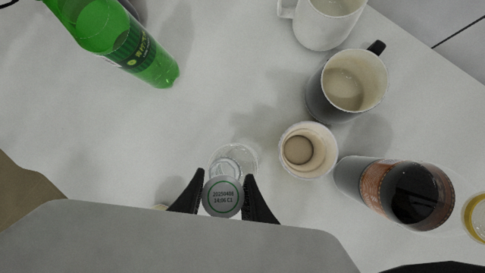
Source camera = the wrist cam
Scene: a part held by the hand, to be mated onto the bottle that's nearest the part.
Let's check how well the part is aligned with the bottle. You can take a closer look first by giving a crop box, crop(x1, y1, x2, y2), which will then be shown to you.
crop(180, 150, 280, 250)
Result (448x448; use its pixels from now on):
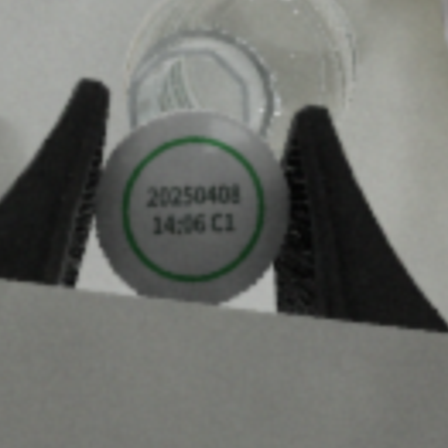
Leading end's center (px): (189, 201)
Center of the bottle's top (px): (188, 109)
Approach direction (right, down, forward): [0.09, 0.05, 0.99]
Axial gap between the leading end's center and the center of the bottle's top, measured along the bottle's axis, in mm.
Unclear from nearly end-on: about 27 to 48 mm. A look from the side would settle it.
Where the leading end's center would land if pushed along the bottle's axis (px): (216, 170)
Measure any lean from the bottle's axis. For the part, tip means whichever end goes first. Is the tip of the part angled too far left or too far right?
Too far left
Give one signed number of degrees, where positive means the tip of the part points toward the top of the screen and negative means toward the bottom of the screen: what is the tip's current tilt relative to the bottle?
-6.6
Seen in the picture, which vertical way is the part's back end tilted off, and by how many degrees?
Up, 6.6°
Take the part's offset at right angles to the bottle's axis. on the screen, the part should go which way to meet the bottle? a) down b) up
b
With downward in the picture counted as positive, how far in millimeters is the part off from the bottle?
+12.1 mm
